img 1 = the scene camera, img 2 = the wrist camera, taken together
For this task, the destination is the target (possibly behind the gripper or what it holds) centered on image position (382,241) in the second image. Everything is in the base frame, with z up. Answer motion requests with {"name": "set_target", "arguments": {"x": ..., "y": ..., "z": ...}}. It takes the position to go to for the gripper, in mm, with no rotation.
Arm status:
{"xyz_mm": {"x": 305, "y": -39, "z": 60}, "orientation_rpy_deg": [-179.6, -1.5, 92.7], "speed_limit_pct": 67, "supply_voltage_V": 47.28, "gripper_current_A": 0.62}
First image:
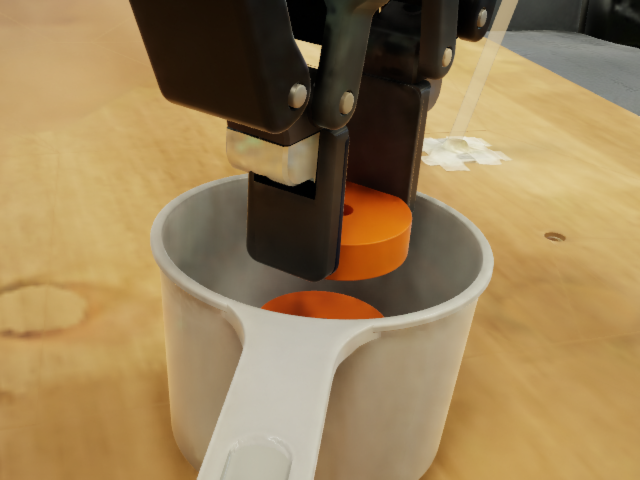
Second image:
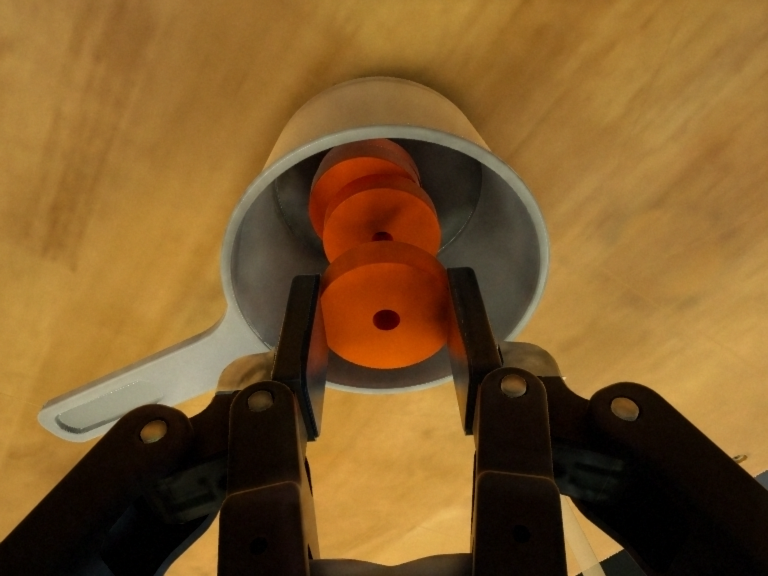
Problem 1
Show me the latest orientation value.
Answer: [-179.6, -1.5, 92.7]
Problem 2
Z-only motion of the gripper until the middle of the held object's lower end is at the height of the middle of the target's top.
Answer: {"name": "set_target", "arguments": {"x": 305, "y": -39, "z": 35}}
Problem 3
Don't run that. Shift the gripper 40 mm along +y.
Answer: {"name": "set_target", "arguments": {"x": 305, "y": 1, "z": 60}}
